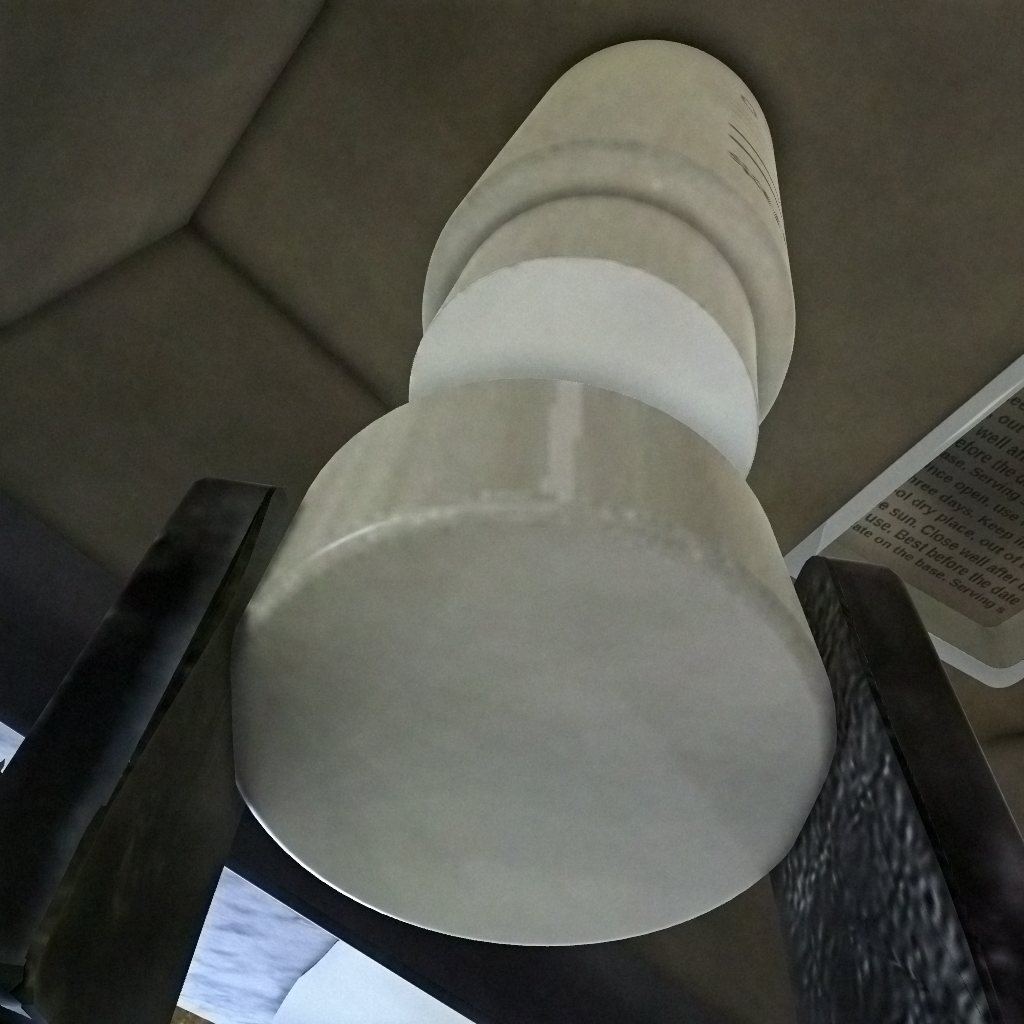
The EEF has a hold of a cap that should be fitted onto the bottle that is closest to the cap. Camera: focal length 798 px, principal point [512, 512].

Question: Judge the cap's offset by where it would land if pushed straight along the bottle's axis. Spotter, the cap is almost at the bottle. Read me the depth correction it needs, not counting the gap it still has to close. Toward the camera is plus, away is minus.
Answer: +2.6 mm
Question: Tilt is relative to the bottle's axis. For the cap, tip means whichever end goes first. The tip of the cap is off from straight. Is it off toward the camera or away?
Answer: away
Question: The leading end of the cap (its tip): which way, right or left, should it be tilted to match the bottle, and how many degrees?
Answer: Right, 7°
